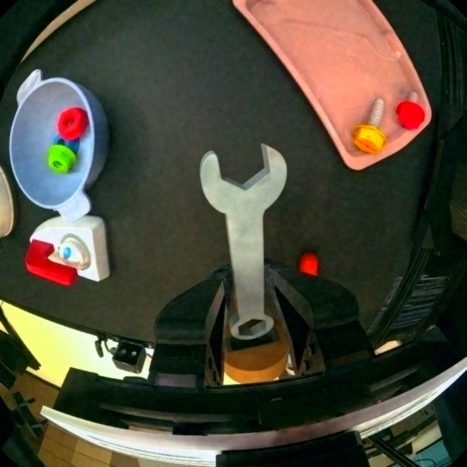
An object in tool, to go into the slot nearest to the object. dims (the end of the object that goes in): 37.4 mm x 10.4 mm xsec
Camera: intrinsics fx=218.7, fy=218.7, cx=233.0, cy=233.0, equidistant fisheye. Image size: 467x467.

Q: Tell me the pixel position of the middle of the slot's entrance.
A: (252, 340)

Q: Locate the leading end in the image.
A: (252, 334)

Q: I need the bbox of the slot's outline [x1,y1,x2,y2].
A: [229, 329, 277, 350]

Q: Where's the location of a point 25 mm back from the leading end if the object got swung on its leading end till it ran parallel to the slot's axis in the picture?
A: (250, 316)

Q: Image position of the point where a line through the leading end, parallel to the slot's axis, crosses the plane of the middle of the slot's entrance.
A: (252, 336)

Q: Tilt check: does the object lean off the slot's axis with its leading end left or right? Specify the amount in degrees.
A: 0°

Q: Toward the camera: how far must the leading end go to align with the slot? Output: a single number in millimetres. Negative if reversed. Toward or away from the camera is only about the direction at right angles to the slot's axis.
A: 4

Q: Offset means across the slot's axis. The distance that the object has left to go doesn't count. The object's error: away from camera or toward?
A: Away from the camera.

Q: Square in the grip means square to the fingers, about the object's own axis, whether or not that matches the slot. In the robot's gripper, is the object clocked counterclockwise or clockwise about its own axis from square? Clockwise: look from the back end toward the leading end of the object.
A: Counterclockwise

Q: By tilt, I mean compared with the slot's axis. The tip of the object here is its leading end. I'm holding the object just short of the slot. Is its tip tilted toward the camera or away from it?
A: Away from the camera.

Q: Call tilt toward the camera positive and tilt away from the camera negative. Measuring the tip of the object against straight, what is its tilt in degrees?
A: -8°
